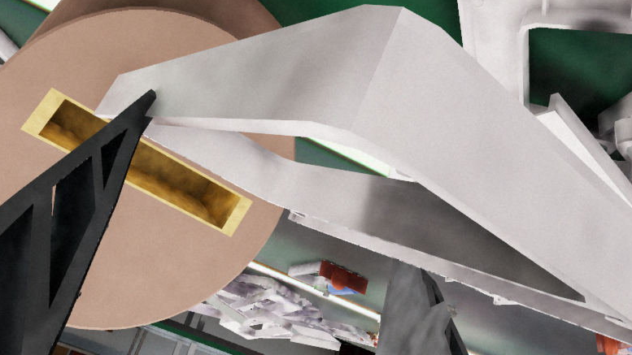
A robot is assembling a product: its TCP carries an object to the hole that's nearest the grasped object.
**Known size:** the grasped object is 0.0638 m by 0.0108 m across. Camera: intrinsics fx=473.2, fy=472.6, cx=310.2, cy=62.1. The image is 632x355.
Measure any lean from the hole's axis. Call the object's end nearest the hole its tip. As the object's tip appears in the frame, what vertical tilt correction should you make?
Tip tilted up

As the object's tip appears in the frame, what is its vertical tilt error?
Tip tilted down

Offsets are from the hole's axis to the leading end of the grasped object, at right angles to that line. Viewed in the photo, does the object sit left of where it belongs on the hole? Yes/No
No

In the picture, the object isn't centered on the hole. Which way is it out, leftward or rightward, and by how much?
Rightward, 12 mm

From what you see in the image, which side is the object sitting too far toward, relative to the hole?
The right

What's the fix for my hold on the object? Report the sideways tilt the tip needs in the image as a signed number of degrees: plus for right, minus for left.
7°

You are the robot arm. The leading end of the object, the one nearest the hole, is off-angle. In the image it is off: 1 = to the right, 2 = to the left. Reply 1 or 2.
2

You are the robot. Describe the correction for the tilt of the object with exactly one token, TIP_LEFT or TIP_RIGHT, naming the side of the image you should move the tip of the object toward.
TIP_RIGHT

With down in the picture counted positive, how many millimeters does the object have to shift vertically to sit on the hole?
11 mm

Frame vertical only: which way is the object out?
Toward the top

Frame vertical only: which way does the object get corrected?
Toward the bottom
